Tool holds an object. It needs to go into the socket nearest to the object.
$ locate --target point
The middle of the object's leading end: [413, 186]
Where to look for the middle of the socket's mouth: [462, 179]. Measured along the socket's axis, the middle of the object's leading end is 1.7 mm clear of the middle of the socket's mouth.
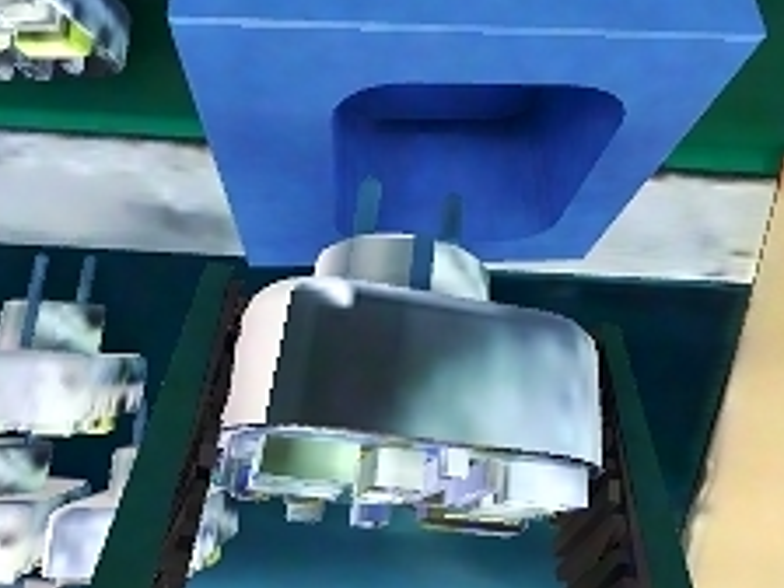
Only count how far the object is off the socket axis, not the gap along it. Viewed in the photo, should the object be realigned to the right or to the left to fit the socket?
Right
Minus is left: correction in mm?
11.2 mm
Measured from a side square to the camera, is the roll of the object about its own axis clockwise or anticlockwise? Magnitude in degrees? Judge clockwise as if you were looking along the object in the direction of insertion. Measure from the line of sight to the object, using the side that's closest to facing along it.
clockwise, 10°
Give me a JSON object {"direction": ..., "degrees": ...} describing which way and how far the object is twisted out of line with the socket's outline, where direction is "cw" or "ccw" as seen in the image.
{"direction": "cw", "degrees": 9}
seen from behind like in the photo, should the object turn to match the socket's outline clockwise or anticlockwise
anticlockwise
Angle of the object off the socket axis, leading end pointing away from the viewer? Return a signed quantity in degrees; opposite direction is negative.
4
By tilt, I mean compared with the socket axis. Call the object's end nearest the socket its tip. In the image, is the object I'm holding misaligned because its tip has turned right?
Yes
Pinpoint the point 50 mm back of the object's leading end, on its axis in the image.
[386, 426]
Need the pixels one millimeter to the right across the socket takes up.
4.4
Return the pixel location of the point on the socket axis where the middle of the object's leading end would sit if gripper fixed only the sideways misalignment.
[463, 186]
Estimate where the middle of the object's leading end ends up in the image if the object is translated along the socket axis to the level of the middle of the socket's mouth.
[413, 179]
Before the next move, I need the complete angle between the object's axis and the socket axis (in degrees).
8°
